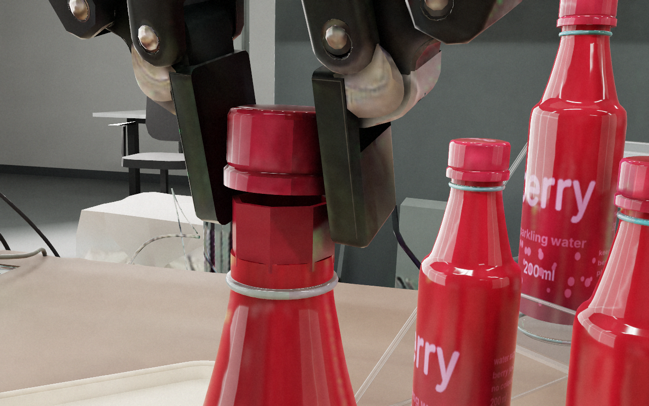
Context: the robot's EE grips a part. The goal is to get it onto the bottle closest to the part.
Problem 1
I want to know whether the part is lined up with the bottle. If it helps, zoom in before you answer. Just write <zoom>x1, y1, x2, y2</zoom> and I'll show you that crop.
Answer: <zoom>180, 60, 390, 270</zoom>
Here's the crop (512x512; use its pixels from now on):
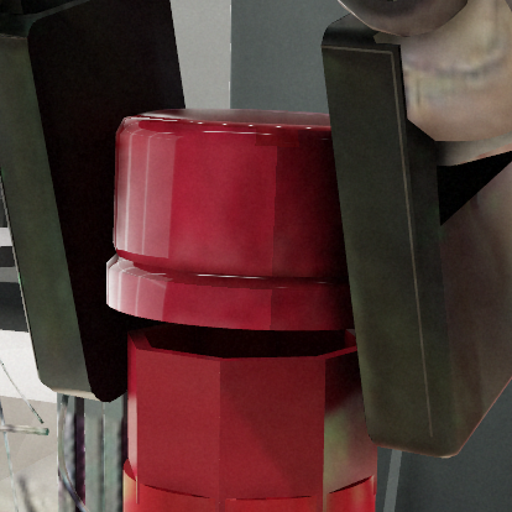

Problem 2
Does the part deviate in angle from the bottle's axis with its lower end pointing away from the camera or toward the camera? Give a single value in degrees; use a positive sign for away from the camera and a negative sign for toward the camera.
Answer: 0

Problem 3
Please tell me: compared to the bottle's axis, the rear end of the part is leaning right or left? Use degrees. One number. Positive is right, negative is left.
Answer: +1
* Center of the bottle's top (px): [252, 337]
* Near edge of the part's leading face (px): [263, 330]
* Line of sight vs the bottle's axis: 80 degrees
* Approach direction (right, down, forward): [-0.02, 0.98, 0.18]
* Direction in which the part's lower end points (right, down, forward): [-0.04, 0.98, 0.17]
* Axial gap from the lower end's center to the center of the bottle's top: 2.9 mm
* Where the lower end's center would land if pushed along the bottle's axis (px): [262, 335]
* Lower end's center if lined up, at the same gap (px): [252, 307]
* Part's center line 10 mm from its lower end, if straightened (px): [264, 198]
